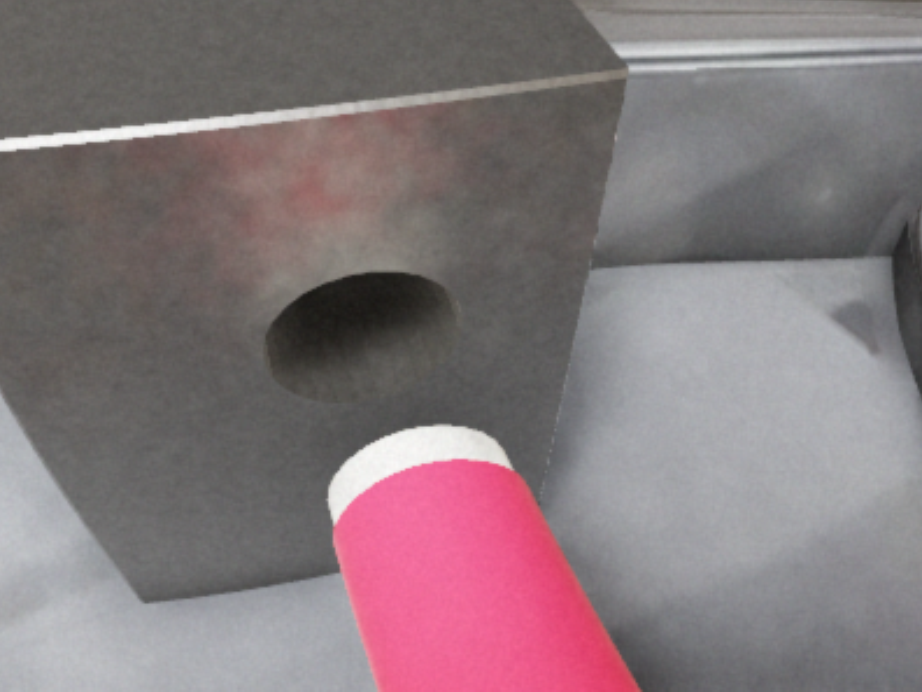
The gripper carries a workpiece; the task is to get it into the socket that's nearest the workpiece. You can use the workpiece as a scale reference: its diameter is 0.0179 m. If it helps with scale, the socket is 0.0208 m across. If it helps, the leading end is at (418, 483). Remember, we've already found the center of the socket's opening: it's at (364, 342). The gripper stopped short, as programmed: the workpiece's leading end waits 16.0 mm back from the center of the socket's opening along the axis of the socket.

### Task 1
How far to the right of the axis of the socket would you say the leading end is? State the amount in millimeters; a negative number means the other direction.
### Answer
1

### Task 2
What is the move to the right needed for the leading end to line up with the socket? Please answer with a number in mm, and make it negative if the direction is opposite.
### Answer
-1

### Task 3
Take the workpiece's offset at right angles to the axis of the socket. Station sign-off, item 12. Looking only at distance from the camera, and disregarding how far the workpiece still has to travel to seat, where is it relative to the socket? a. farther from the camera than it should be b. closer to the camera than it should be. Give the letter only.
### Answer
a

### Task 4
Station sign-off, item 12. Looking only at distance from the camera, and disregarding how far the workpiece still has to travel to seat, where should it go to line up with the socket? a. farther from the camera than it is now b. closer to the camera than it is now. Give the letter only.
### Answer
b

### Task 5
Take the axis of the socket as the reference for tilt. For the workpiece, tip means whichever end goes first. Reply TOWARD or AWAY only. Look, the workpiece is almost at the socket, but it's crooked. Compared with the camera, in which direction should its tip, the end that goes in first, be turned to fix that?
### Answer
TOWARD

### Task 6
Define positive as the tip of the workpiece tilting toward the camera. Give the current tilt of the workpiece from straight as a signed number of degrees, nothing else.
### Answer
-9
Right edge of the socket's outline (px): (462, 314)
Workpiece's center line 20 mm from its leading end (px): (493, 667)
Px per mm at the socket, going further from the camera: 6.0
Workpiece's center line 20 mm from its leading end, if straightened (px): (497, 678)
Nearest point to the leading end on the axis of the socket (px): (409, 474)
